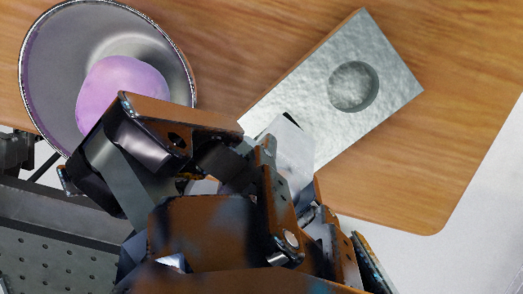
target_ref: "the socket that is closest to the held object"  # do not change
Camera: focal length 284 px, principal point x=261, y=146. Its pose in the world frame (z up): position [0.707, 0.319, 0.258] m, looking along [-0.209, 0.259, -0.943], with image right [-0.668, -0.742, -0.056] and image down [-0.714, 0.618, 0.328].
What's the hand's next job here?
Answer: Tilt the held object's rear end 5° right and 2° toward the camera, pivoting on its leading end. Roll it 11° clockwise, as seen from its rear end. Move the held object 0.001 m away from the camera. Then guide it straight in.
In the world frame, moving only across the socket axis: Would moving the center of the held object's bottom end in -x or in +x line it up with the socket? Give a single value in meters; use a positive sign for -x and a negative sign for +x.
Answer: 0.001
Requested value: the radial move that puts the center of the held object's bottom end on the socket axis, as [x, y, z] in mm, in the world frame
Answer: [-0.6, 0.5, 0.0]
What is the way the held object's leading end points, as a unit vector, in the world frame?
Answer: [-0.02, -0.09, -1.00]
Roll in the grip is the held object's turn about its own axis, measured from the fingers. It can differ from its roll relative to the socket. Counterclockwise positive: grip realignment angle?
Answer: -6°
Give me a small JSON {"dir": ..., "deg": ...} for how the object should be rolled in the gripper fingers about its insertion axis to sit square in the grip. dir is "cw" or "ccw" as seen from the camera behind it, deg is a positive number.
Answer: {"dir": "cw", "deg": 6}
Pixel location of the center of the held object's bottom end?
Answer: x=283, y=144
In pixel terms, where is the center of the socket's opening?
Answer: x=283, y=144
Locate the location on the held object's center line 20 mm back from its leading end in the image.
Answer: x=281, y=155
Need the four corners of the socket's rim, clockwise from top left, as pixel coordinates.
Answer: x=249, y=141, x=286, y=110, x=317, y=146, x=280, y=174
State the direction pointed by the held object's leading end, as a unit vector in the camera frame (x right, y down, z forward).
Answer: [0.13, -0.37, 0.92]
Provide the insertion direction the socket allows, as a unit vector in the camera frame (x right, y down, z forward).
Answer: [0.06, -0.33, 0.94]
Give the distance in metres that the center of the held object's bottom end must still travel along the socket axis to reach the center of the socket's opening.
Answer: 0.003 m
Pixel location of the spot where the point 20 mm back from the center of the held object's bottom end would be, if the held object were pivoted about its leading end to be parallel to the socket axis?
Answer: x=283, y=154
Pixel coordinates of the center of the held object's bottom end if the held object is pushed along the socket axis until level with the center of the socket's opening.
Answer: x=283, y=143
